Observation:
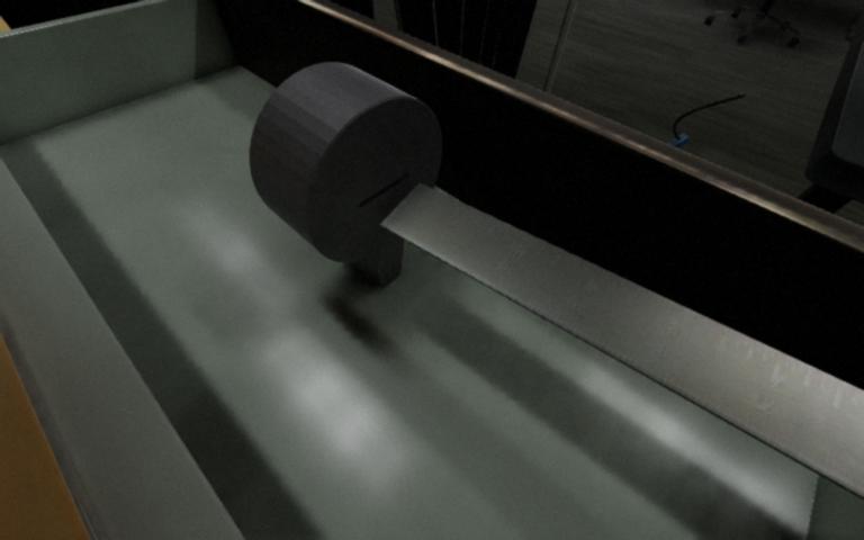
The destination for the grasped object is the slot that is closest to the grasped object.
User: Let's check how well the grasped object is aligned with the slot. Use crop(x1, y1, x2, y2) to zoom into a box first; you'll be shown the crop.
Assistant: crop(260, 90, 600, 430)
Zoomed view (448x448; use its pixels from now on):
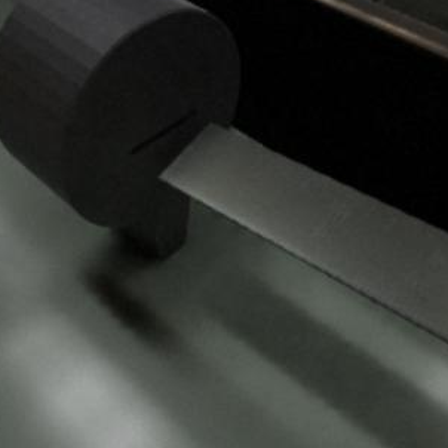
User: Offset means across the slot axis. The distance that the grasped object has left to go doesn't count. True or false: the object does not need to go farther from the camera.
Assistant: True
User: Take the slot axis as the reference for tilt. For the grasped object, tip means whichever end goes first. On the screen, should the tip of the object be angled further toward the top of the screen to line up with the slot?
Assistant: Yes
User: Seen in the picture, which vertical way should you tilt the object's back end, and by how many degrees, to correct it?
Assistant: Down, 6°
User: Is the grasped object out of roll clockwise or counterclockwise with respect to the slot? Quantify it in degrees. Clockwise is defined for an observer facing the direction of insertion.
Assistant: 11 degrees counterclockwise
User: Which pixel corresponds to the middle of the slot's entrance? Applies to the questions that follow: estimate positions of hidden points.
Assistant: (164, 131)
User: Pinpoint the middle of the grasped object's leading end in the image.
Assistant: (185, 149)
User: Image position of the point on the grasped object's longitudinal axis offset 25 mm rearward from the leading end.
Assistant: (250, 183)
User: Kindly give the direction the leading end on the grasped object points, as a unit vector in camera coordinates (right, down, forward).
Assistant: [-0.79, -0.46, 0.40]
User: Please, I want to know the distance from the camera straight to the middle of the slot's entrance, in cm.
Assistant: 14.7 cm
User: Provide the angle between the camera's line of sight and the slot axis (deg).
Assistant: 54
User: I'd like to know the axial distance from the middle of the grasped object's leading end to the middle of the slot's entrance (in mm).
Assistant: 9
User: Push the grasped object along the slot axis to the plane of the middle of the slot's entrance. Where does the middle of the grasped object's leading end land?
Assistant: (165, 136)
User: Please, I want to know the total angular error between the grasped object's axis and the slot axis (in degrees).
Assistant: 6
